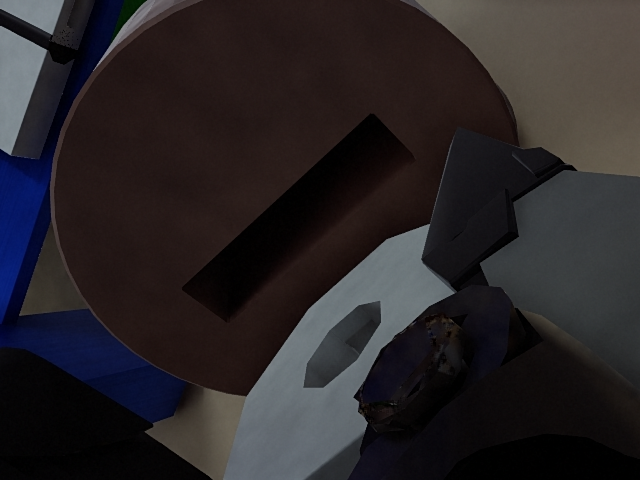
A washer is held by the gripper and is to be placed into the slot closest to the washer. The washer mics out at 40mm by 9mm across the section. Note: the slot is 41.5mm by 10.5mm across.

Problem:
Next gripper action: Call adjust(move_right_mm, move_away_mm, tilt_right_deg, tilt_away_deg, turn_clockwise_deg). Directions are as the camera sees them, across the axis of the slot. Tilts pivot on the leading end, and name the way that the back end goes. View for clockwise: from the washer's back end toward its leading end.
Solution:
adjust(-8.8, -8.9, 8, 10, 2)
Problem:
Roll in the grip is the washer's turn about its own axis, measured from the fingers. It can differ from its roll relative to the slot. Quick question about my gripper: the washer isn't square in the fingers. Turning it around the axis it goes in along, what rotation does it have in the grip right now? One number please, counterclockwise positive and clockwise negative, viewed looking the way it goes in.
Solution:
-3°
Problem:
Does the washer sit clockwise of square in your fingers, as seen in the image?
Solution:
Yes
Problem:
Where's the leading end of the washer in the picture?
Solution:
[368, 293]
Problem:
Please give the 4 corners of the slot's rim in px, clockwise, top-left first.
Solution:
[180, 288], [372, 112], [417, 159], [228, 323]
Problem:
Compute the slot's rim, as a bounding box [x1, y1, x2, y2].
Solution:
[180, 112, 417, 323]
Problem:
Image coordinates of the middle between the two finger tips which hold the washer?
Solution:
[349, 338]
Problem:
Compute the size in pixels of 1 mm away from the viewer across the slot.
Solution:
5.6
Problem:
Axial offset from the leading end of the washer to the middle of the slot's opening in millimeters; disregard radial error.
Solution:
9 mm
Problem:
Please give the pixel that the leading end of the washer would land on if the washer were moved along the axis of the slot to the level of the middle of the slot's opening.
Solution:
[359, 261]
